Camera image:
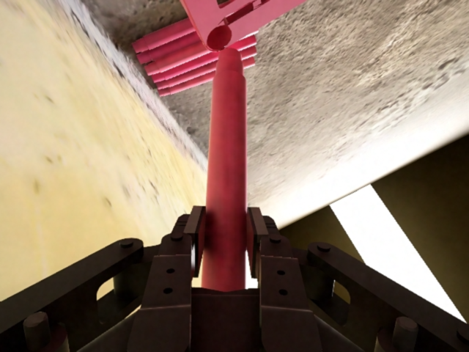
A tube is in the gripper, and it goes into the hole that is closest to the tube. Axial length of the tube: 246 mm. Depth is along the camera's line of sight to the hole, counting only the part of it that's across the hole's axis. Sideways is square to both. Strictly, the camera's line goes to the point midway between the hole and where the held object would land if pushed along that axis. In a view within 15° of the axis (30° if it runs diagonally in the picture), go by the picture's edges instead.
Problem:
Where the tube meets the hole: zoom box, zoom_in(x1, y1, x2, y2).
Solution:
zoom_in(190, 0, 320, 130)
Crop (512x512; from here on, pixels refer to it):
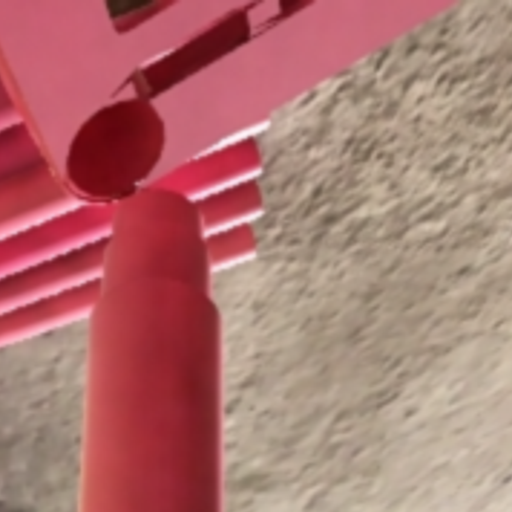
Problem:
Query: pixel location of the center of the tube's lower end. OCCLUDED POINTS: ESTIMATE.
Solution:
(158, 226)
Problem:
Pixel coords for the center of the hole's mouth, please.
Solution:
(116, 150)
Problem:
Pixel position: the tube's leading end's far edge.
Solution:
(174, 260)
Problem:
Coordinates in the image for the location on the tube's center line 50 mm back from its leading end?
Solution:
(153, 442)
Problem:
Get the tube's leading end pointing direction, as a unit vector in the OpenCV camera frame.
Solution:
[0.01, -0.92, 0.39]
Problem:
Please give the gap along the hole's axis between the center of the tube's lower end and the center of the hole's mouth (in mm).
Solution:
21.2 mm
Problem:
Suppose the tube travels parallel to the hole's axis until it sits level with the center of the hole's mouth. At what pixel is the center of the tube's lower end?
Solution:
(114, 153)
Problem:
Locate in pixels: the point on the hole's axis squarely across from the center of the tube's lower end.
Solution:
(160, 223)
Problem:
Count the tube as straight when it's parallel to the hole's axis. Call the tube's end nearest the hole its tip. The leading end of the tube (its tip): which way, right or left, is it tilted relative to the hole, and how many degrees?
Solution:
Right, 23°
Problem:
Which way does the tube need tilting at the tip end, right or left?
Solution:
Left
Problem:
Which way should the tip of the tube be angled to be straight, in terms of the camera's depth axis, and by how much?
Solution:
Toward the camera, 11°
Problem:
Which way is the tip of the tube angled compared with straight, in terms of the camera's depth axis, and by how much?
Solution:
Away from the camera, 11°
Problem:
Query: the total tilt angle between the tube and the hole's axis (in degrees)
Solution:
26°
